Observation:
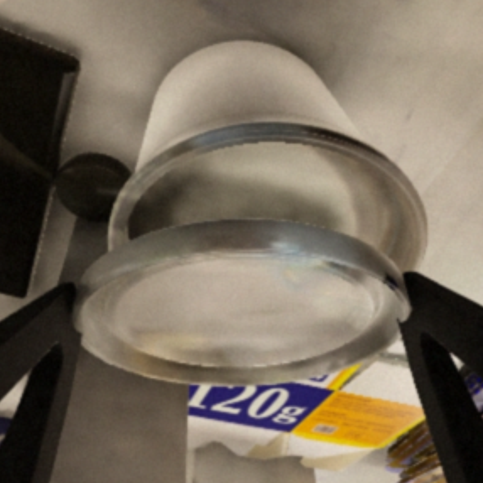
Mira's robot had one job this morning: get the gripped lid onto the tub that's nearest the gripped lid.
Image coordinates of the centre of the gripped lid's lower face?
(240, 309)
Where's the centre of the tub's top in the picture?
(265, 262)
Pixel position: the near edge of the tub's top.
(265, 127)
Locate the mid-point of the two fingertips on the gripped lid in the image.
(239, 295)
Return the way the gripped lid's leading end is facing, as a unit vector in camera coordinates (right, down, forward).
[-0.02, -0.79, 0.62]
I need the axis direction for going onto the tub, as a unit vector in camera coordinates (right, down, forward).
[0.01, -0.66, 0.75]
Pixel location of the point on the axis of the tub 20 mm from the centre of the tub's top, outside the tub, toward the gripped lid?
(268, 320)
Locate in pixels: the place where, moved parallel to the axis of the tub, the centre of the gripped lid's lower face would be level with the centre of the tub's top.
(240, 264)
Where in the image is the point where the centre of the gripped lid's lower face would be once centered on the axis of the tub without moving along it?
(268, 306)
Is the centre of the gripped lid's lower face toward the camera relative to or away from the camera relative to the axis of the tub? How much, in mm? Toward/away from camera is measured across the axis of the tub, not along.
away, 1.0 mm
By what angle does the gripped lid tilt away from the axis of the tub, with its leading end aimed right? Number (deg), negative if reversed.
-1
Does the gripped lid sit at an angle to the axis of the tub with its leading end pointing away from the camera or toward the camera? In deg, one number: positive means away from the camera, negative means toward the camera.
-10
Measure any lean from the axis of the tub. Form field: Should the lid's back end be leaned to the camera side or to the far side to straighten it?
The back end should be leaned 10° to the camera side.
